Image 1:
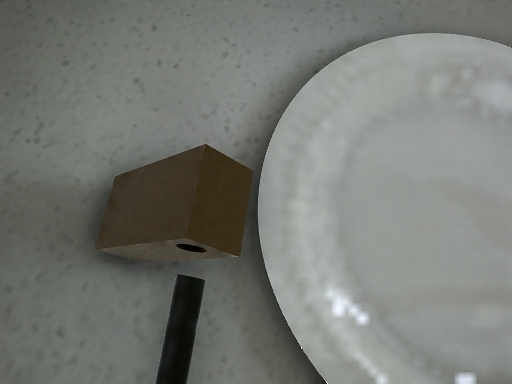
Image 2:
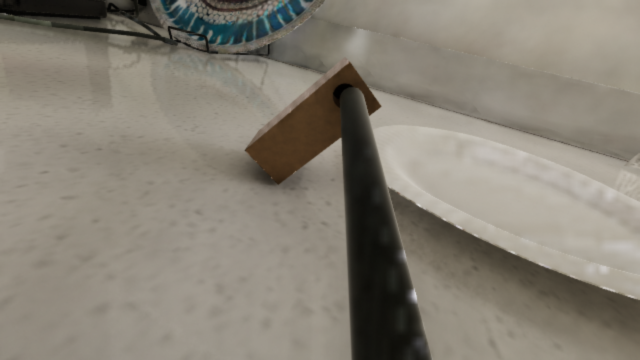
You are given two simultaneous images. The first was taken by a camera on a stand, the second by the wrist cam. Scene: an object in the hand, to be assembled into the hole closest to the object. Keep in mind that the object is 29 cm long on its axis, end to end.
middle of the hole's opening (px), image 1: (191, 248)
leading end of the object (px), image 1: (191, 276)
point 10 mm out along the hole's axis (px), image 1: (185, 277)
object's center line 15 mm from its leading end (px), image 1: (182, 322)
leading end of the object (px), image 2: (351, 99)
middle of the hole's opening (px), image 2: (345, 96)
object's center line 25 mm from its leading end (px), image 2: (354, 123)
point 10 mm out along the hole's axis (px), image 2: (346, 101)
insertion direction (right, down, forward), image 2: [0.02, -0.44, 0.90]
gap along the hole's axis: 10 mm
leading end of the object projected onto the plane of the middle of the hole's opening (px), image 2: (350, 95)
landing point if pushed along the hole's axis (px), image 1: (196, 248)

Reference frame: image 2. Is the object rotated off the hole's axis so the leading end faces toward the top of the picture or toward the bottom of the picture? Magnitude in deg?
up, 7 degrees

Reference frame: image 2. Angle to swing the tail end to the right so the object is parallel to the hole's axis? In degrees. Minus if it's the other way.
2

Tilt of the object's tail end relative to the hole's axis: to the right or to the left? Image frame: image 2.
left

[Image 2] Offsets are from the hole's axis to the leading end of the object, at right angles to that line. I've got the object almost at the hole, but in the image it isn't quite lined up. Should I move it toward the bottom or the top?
bottom

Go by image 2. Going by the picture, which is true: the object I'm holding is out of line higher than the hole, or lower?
higher

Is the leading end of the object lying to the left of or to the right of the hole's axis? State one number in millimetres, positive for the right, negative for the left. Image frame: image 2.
2

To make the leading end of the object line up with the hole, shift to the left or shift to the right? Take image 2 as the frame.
left

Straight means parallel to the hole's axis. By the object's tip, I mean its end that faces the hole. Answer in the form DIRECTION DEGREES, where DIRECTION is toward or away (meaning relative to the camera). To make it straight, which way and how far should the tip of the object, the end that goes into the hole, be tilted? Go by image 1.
away 8
